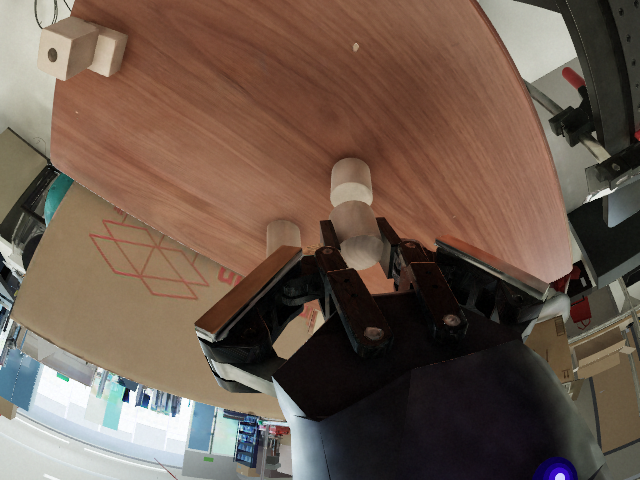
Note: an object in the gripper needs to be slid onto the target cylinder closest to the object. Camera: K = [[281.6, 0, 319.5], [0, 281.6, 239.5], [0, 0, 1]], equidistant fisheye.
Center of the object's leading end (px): [351, 218]
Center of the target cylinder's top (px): [351, 199]
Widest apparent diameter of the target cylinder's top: 43 px
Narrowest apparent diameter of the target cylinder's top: 31 px
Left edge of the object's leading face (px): [328, 221]
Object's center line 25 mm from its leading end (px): [358, 247]
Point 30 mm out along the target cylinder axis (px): [352, 232]
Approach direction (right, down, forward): [0.06, -0.77, 0.63]
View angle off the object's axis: 41 degrees
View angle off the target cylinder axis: 42 degrees
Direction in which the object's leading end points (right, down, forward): [-0.09, -0.70, 0.71]
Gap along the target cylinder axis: 19.9 mm
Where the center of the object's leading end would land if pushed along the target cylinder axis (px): [350, 197]
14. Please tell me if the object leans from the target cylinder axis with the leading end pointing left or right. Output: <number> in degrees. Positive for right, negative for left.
-9
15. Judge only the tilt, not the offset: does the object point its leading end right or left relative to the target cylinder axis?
Left
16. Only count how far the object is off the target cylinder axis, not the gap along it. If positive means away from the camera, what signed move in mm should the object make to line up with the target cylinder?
+1.9 mm
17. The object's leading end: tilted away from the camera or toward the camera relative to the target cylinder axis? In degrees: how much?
Away, 6 degrees
